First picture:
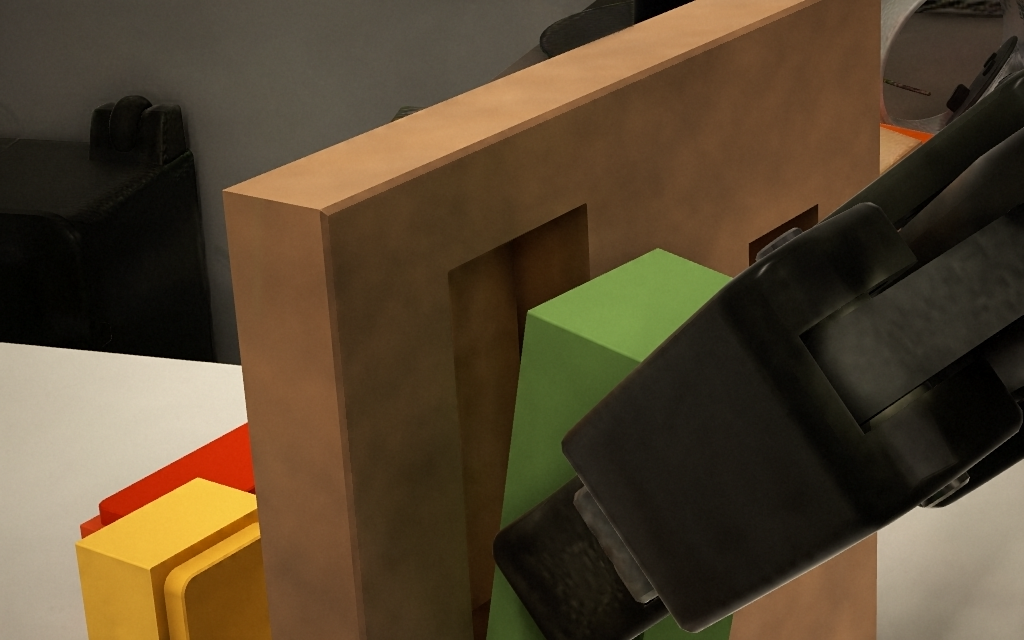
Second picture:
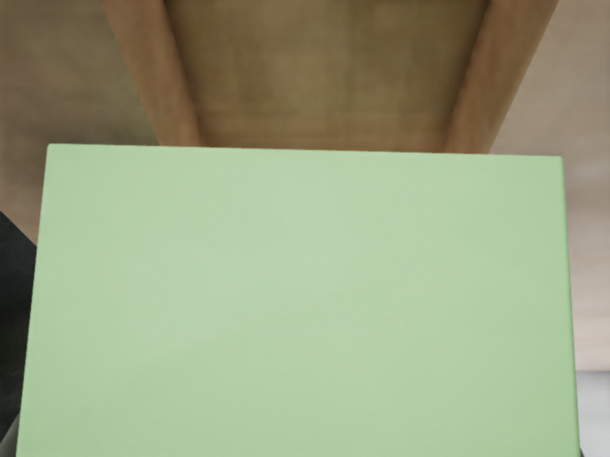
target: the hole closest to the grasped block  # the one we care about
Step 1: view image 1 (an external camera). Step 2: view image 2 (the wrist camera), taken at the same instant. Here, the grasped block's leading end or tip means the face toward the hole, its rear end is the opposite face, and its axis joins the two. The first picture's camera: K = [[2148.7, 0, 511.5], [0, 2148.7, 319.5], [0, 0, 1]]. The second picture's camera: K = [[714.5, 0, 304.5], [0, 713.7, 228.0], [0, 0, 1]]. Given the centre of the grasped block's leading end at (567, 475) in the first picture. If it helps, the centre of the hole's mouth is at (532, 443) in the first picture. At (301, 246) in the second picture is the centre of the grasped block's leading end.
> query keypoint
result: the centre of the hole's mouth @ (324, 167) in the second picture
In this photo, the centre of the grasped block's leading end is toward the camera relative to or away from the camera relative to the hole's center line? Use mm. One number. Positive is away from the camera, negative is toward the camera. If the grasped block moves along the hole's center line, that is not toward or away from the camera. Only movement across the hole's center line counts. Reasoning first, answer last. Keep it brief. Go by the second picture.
The second picture: leading end at (301, 246), hole at (324, 167)
The first picture: leading end at (567, 475), hole at (532, 443)
Let g be the gap along the axis, d the offset away from the second picture's camera, and s the offset to the right in the second picture
s ≈ -2.4 mm
In the second picture it looks 8.2 mm out along the axis: 0.89 g + 0.46 d + 0.01 s = 8.2
In the first picture it looks 3.1 mm across the axis (down is positive): 0.87 d - 0.5 s = 3.1
Solving: g = 8.1 mm, d = 2.2 mm
So: 2.2
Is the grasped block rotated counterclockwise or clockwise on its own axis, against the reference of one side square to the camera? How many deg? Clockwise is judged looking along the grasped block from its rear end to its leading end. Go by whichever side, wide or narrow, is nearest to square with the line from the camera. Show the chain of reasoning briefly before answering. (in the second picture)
Across its leading end, its midline runs from (149, 242) to (452, 249)
Square to the camera, that would run from (149, 242) to (452, 249)
So it's rolled about 0°
So: 0 degrees
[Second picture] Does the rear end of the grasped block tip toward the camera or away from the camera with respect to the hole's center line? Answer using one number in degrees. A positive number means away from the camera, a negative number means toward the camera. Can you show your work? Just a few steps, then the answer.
If it were straight, the grasped block would be seen about 69° from end-on
It's seen about 79° from end-on
Its rear end leans 79 - 69 = 10° away from the camera, so its leading end points toward the camera
So: 10
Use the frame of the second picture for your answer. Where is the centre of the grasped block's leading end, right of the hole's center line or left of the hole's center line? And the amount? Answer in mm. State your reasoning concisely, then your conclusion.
Leading end at (301, 246), hole at (324, 167)
Gap along the axis ≈ 8.0 mm
Pushed straight in, it lands at (302, 177)
Its miss has a component of 22.0 px left
Scale that way ≈ 9.31 px/mm
Offset = 22.0 / 9.31 = 2.4 mm
So: left, 2.4 mm
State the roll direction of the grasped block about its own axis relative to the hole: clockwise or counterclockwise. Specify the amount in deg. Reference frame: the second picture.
clockwise, 2 degrees
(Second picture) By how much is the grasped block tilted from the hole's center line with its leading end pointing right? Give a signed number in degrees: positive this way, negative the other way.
1
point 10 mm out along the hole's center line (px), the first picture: (587, 458)
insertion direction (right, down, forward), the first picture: [-0.80, -0.18, 0.57]
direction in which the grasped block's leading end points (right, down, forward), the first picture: [-0.79, -0.35, 0.51]
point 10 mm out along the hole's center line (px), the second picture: (324, 256)
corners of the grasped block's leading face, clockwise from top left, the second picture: (45, 142), (565, 155), (405, 288), (191, 283)
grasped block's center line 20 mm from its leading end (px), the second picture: (296, 445)
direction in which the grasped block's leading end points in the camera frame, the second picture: [0.02, -0.98, 0.21]
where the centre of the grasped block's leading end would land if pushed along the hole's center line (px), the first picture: (523, 463)
